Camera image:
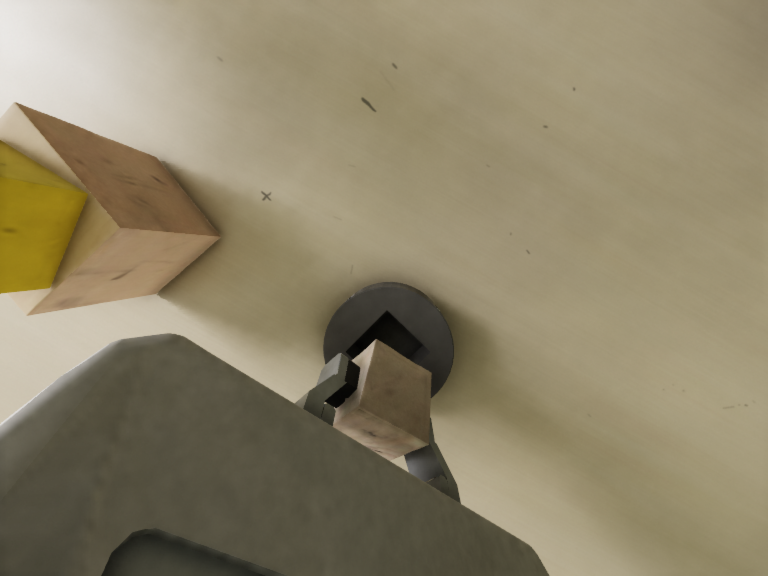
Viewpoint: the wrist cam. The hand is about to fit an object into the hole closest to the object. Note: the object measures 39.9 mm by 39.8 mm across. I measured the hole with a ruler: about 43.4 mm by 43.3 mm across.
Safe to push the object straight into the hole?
No. Tilt the object's tail end 4° to the right and 29° toward the viewer, pivoting on its leading end. Twist it 5° clockwise, as seen from its tail end. Then slide it straight in.
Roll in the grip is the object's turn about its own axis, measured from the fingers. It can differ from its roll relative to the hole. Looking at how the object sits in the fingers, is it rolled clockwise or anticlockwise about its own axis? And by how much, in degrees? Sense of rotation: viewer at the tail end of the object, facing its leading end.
8° anticlockwise
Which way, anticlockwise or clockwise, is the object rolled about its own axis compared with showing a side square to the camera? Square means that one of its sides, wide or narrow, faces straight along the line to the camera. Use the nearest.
Clockwise
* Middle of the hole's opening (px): [387, 351]
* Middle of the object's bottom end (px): [384, 371]
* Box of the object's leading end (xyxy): [341, 338, 431, 398]
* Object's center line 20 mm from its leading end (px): [378, 401]
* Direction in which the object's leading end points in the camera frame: [0.17, -0.58, 0.80]
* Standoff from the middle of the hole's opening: 29.6 mm
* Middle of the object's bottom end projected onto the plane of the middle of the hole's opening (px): [387, 352]
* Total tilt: 29°
